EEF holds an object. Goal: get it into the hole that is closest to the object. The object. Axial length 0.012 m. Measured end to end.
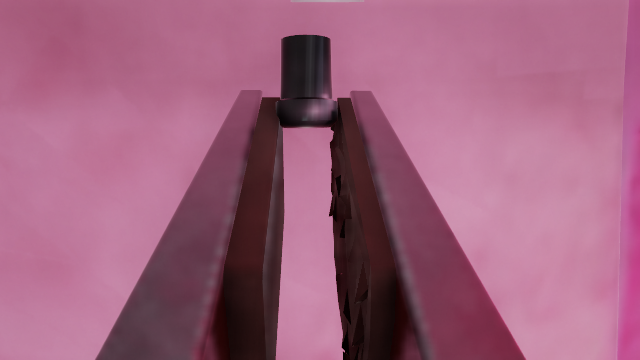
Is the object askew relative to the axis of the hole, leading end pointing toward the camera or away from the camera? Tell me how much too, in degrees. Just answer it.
16.9° away
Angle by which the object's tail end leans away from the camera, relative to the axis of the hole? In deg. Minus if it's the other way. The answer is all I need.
-16.9
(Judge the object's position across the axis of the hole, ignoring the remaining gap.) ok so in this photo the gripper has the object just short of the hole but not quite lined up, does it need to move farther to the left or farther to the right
farther to the right
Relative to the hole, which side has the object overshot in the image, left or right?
Left
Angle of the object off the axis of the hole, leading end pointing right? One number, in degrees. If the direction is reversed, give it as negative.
-0.4
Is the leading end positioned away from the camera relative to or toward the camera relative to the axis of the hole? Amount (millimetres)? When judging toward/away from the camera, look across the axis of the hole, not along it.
Hard to tell from this view: probably between 13.0 mm toward and 10.0 mm away. I'd look again from closer, or from another side.
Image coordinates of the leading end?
(305,40)
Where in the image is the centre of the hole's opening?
(327,1)
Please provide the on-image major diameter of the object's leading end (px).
51
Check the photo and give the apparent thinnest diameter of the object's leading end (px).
11
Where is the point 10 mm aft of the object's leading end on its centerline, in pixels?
(306,112)
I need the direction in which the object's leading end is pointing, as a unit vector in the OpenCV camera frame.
[-0.01, -1.00, -0.06]
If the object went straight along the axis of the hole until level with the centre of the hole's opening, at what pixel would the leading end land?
(305,1)
